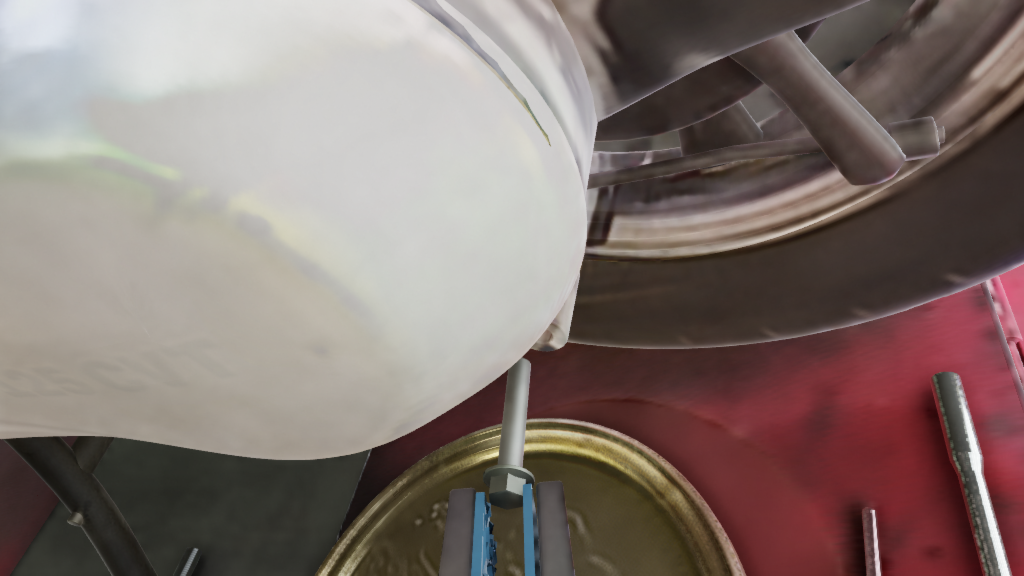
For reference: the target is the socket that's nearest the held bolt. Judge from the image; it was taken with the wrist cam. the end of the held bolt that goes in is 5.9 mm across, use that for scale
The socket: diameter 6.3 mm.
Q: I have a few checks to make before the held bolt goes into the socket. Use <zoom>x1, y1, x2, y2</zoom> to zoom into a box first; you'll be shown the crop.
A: <zoom>450, 270, 640, 460</zoom>
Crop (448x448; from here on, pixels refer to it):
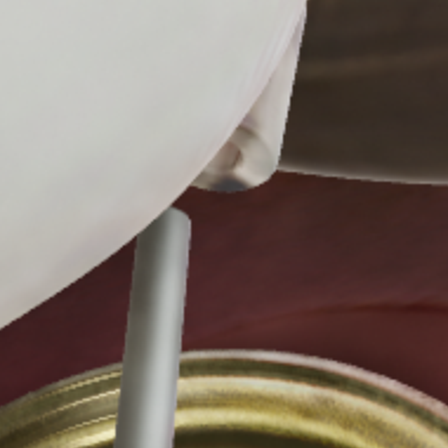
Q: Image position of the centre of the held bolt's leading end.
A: [165, 219]
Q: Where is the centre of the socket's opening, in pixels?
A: [214, 155]
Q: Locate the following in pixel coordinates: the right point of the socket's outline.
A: [241, 161]
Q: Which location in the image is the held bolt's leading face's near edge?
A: [168, 202]
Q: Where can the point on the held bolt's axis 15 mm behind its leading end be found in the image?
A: [154, 329]
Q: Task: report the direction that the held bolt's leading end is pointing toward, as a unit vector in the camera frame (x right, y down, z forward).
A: [0.08, -0.71, 0.70]
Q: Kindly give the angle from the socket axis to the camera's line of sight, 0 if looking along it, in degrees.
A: 53
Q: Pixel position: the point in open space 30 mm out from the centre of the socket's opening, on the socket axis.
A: [169, 376]
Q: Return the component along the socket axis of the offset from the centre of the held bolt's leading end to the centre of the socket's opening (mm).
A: 11.8
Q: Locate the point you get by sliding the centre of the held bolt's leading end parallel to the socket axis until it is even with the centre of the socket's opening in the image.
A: [182, 138]
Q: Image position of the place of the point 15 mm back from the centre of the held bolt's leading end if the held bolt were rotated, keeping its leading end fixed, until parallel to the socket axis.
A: [140, 332]
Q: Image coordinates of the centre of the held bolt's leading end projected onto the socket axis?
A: [197, 237]
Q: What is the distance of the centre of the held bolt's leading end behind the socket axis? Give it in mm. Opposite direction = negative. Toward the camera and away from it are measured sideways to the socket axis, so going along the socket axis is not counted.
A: -2.1
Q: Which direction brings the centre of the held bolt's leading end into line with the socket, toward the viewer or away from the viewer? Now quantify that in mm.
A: 2.1 mm away
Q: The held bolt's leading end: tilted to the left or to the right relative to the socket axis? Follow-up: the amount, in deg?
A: 5 deg left
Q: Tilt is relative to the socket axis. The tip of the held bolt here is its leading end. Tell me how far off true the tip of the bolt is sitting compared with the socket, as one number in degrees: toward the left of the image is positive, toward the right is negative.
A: 5°
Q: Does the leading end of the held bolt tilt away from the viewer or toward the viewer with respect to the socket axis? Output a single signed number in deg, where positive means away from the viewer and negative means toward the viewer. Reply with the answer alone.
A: +4
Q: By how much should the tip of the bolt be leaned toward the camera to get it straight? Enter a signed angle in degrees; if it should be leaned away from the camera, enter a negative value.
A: 4°
